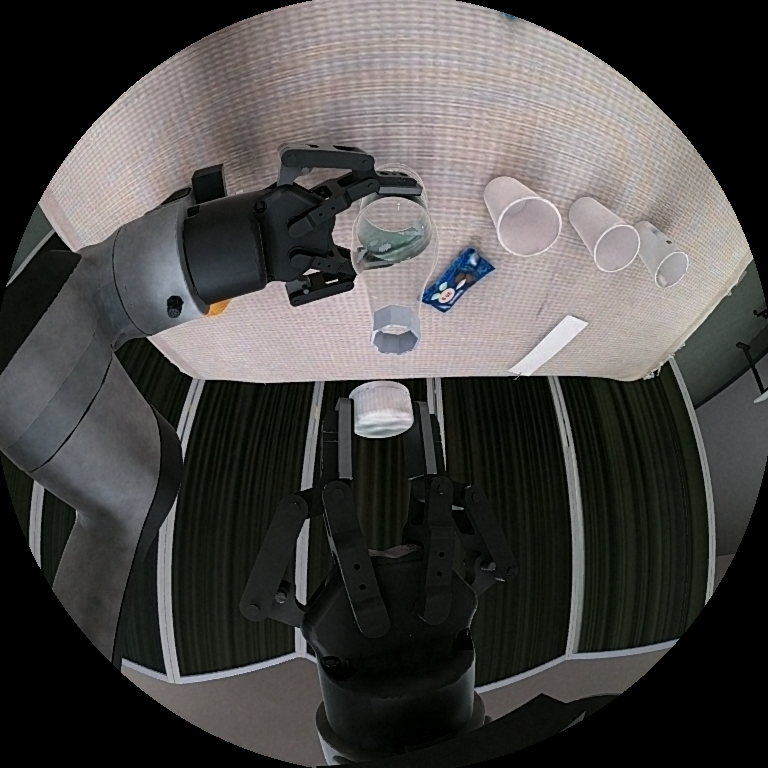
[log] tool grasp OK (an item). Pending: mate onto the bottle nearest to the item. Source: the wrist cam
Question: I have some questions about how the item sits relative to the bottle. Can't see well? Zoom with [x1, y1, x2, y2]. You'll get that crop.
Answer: [270, 300, 440, 470]
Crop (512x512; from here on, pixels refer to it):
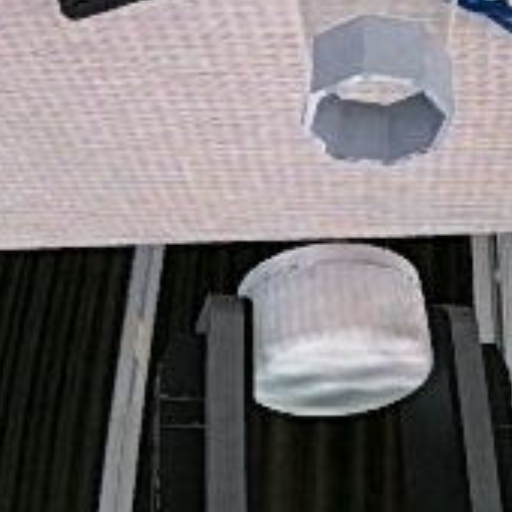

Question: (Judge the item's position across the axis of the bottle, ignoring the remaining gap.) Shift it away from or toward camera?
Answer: Toward

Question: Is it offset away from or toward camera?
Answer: Away
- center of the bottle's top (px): (377, 123)
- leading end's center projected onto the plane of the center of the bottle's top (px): (332, 178)

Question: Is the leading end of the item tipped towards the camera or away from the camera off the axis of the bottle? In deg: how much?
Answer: away, 5°

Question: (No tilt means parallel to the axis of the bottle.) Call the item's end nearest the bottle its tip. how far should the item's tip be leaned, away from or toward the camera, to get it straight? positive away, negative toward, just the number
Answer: -5°
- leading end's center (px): (328, 293)

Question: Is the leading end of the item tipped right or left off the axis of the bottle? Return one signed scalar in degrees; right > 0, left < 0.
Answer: -7

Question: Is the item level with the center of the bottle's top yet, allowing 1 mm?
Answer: no

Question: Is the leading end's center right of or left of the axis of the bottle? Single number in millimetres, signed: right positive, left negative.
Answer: -7.7
